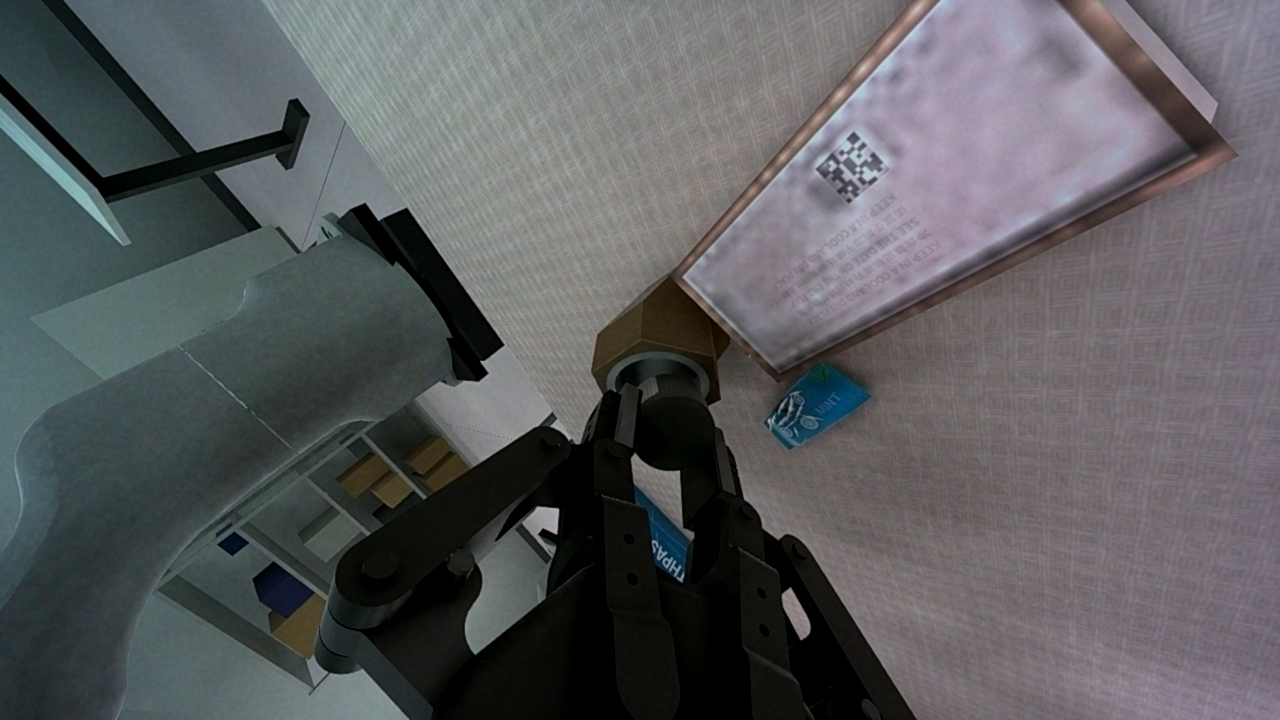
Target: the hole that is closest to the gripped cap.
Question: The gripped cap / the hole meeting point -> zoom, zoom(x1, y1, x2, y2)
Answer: zoom(580, 330, 750, 500)
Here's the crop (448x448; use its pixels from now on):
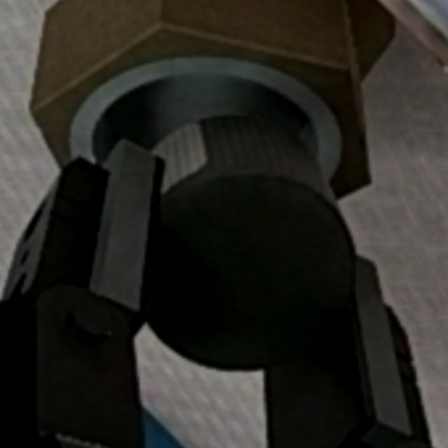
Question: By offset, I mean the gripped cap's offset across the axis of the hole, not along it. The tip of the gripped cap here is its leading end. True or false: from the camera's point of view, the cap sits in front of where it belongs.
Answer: False
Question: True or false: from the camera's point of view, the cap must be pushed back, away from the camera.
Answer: False
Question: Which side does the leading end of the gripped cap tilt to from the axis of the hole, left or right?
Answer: Left
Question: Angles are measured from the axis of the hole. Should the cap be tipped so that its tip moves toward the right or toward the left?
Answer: Its tip should move toward the right.
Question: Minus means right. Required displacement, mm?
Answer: 3.9 mm
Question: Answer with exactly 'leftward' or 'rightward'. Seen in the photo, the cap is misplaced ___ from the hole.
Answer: rightward
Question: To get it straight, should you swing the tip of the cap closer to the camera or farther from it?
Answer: closer
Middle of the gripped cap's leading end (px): [229, 205]
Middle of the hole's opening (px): [204, 150]
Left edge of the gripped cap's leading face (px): [129, 207]
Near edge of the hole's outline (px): [204, 72]
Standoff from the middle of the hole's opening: 7.3 mm
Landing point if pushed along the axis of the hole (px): [229, 168]
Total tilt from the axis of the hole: 29°
